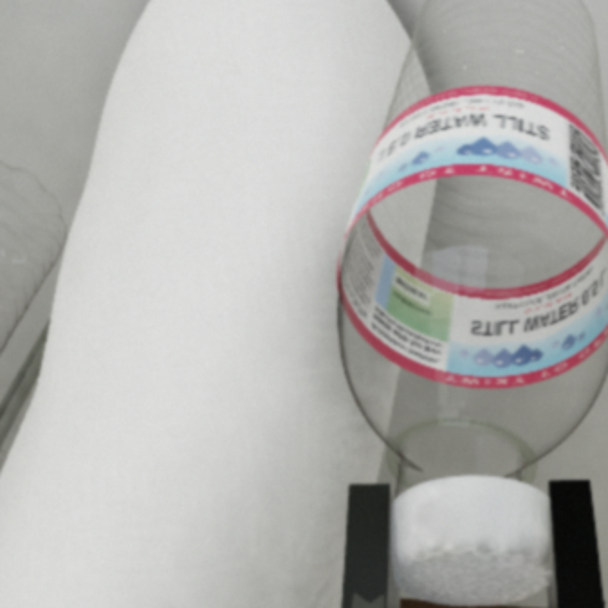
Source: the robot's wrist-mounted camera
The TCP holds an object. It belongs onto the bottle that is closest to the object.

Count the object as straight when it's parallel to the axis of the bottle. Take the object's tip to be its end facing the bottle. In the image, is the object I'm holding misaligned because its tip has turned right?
No

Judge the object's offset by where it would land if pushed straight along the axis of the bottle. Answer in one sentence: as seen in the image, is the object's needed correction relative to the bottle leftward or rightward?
Its needed correction is leftward.

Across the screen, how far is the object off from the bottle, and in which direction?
2.8 mm to the right

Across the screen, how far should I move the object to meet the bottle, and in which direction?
2.8 mm to the left

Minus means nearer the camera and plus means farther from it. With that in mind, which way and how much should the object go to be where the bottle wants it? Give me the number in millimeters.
+7.0 mm

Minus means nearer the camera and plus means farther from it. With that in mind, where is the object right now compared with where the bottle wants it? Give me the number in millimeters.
-7.0 mm

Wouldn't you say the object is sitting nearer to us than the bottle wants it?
Yes

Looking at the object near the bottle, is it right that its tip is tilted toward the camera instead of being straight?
Yes
